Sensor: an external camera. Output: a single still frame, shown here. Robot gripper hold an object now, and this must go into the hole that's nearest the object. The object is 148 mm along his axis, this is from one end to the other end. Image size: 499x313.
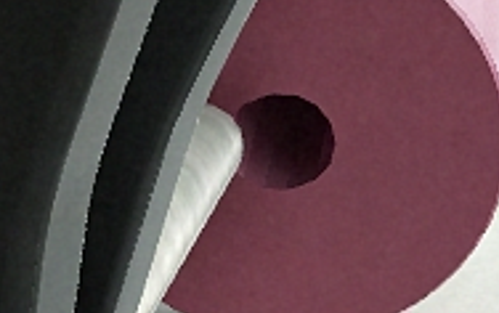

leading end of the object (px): (206, 138)
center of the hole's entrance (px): (279, 142)
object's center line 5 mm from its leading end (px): (192, 157)
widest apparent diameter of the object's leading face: 83 px
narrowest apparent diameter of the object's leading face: 74 px
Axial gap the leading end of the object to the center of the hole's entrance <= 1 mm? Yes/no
yes
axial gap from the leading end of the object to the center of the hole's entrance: 0.6 mm
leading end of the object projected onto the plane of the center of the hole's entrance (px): (206, 135)
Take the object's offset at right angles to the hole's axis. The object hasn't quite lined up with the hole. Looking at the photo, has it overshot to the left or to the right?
It has overshot to the left.
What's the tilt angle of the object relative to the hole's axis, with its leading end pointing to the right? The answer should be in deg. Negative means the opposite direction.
7
